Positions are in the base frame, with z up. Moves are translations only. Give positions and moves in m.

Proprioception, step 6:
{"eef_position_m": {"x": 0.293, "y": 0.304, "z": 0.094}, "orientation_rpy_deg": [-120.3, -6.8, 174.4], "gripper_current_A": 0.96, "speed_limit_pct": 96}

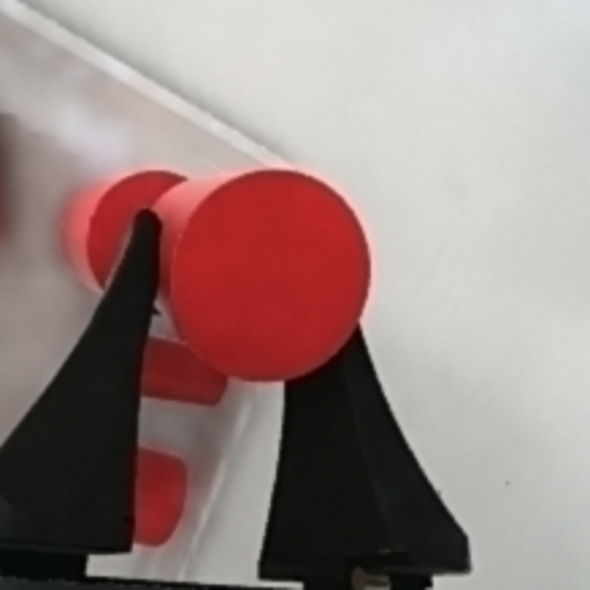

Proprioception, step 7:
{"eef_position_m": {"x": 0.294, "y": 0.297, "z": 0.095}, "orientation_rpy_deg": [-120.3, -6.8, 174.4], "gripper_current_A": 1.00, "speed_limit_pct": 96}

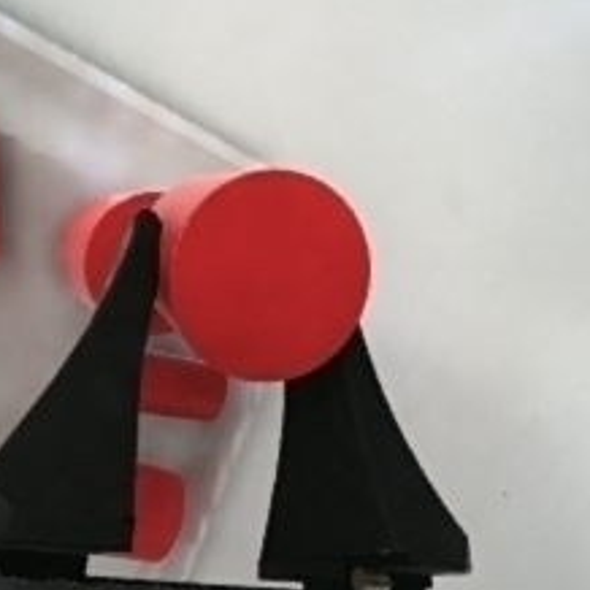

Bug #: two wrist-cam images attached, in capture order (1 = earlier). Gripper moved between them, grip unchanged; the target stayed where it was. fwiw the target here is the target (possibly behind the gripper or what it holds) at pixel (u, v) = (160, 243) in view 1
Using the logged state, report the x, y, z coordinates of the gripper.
{"x": 0.294, "y": 0.297, "z": 0.095}
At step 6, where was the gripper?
{"x": 0.293, "y": 0.304, "z": 0.094}
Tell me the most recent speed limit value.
96%
